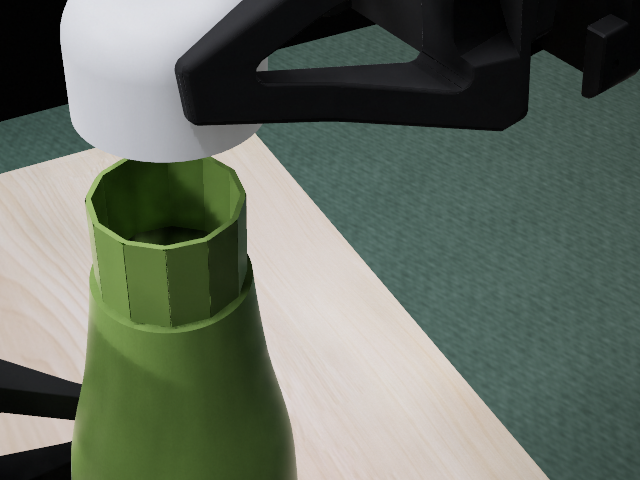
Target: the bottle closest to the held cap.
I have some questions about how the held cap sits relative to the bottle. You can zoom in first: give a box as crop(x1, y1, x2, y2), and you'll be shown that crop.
crop(0, 0, 370, 370)
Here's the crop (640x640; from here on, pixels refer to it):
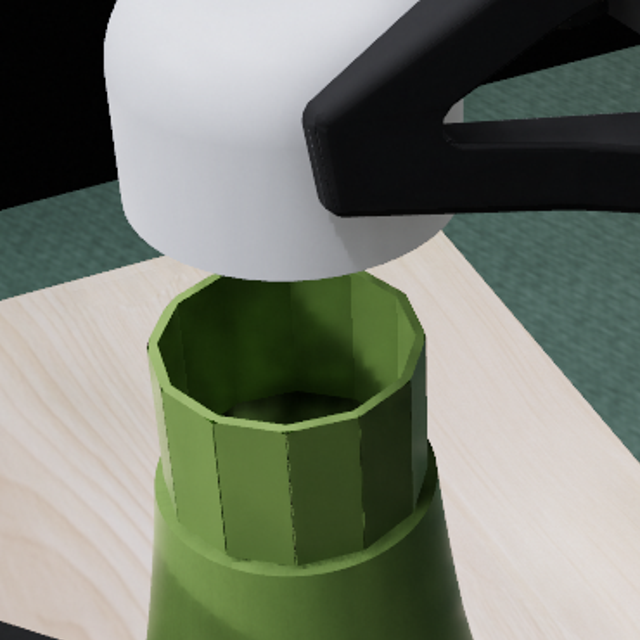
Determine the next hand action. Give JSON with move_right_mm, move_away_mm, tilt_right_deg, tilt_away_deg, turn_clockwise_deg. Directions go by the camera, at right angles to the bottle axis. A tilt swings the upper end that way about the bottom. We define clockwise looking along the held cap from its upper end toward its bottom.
{"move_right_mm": -2.0, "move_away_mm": -1.0, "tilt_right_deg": 1, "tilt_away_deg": -3, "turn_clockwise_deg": 0}
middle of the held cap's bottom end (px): (294, 185)
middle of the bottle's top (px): (287, 338)
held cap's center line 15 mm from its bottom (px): (286, 81)
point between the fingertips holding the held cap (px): (220, 85)
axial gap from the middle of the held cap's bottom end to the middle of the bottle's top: 24 mm
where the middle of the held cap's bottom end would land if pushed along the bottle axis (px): (302, 333)
